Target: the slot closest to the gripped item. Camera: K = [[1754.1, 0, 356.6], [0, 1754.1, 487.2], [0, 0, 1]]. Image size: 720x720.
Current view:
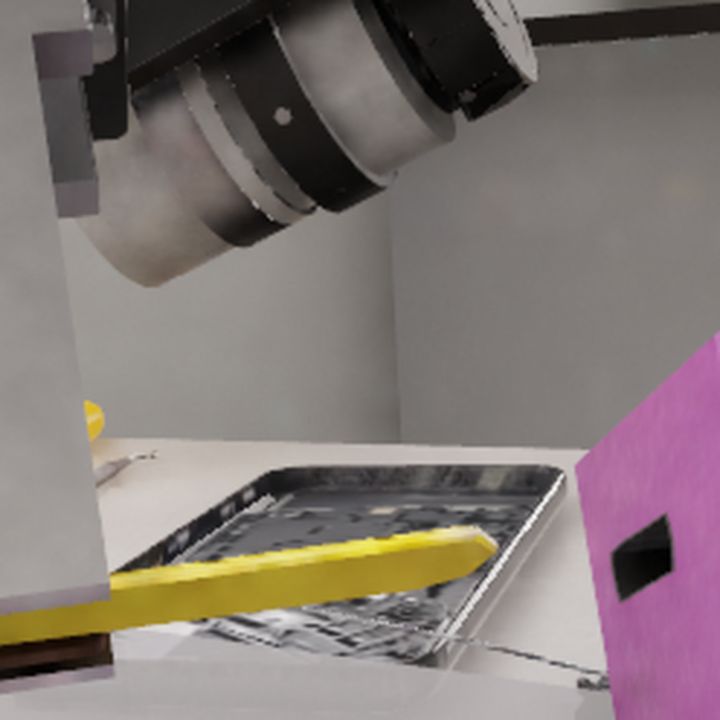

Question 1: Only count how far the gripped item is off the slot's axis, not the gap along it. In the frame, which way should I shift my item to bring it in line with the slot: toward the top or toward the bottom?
bottom
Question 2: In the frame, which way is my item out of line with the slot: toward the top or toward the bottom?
top
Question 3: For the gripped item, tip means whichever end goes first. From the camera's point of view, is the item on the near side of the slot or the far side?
The far side.
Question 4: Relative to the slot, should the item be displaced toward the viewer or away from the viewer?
Toward the viewer
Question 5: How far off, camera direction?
1 mm too far from the camera.
